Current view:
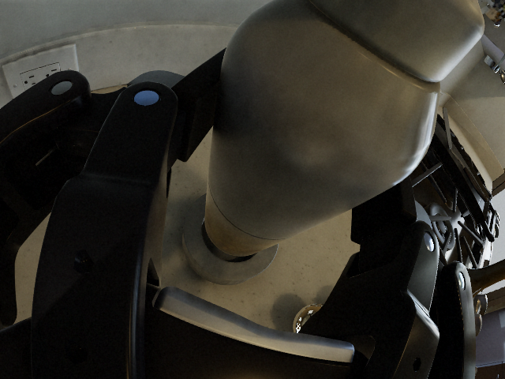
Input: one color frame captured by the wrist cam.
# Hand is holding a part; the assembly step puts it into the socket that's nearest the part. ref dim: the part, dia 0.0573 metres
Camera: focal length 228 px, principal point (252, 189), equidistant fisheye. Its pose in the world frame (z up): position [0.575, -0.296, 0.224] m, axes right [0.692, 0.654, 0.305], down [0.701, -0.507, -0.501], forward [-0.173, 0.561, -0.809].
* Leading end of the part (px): (239, 221)
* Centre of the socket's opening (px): (233, 231)
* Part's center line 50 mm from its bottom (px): (253, 202)
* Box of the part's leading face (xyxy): [204, 188, 273, 256]
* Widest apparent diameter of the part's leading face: 70 px
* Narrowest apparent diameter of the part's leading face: 66 px
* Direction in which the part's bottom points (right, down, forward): [-0.21, 0.36, 0.91]
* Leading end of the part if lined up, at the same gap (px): (240, 220)
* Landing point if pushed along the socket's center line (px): (232, 231)

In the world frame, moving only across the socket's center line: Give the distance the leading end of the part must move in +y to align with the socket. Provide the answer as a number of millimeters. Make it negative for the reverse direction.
0.8

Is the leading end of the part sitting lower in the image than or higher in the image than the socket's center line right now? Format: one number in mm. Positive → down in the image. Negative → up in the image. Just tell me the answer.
0.6

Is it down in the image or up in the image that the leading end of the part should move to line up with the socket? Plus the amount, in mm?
Up, 0.6 mm

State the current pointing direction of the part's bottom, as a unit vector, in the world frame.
[-0.05, 0.19, -0.98]

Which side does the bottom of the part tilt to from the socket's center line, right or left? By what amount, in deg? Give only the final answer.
Right, 5°

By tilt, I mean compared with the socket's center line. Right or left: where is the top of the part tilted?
left

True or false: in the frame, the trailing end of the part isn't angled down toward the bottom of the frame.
False

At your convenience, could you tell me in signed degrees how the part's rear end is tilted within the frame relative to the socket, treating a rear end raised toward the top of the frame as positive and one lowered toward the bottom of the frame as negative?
-10°

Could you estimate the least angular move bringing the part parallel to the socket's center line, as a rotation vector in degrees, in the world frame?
[-11, -3, 0]
